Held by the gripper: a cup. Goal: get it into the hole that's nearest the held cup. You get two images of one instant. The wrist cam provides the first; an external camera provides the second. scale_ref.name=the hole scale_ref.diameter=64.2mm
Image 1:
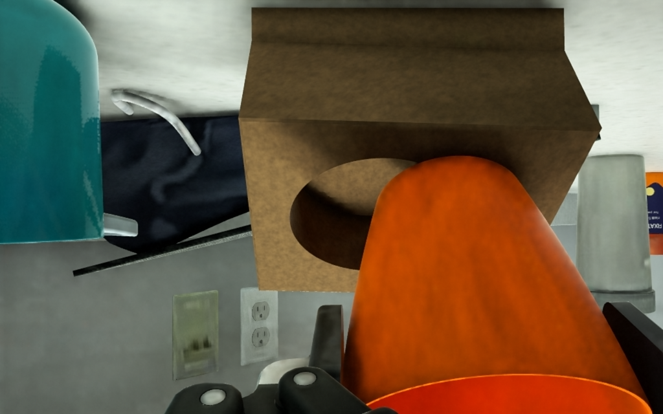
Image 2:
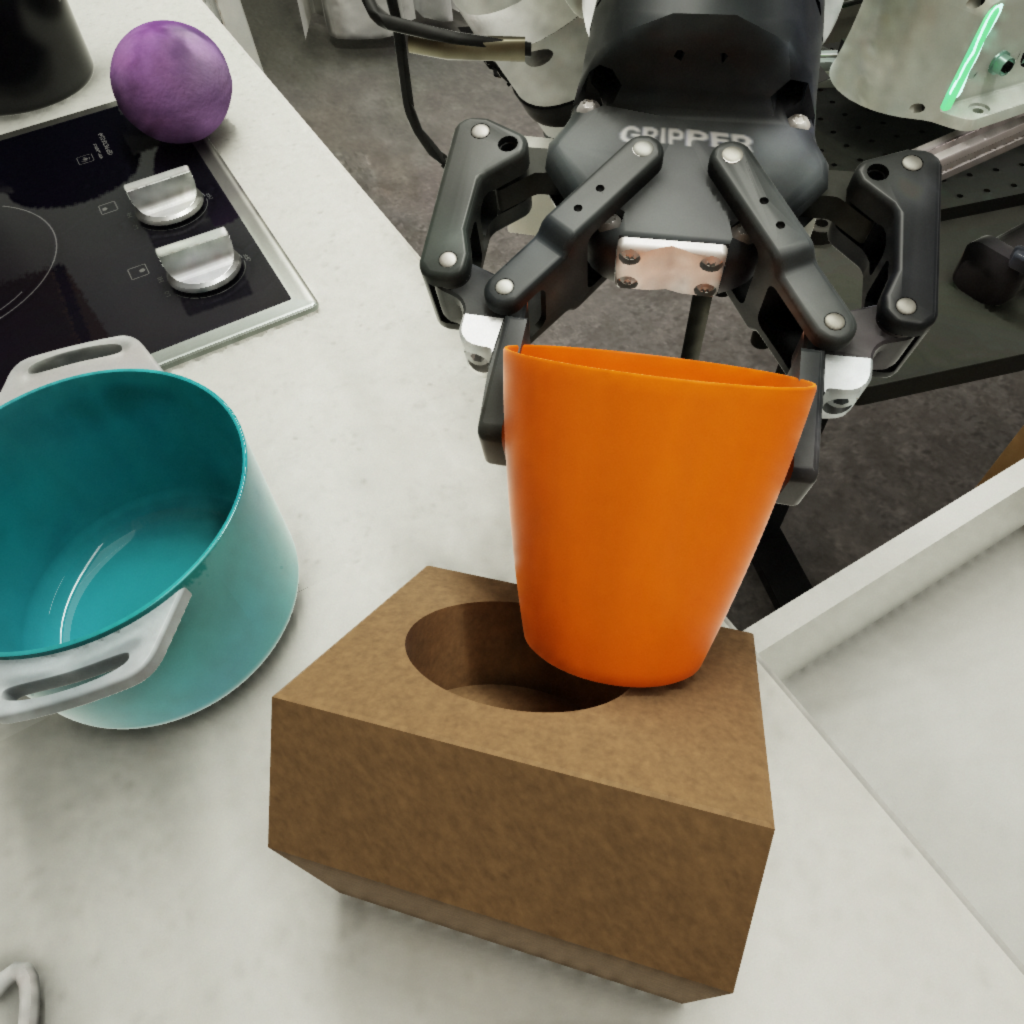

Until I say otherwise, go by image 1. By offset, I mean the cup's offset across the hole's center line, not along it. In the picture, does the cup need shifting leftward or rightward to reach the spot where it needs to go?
It needs shifting leftward.
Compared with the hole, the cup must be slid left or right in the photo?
Left
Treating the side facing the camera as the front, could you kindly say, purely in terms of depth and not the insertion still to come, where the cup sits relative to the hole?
In front of it
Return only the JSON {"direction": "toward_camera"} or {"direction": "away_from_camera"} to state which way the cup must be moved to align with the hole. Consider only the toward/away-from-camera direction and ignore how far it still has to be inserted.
{"direction": "away_from_camera"}
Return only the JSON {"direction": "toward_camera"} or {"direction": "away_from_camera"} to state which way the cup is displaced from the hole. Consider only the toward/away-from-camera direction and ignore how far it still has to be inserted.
{"direction": "toward_camera"}
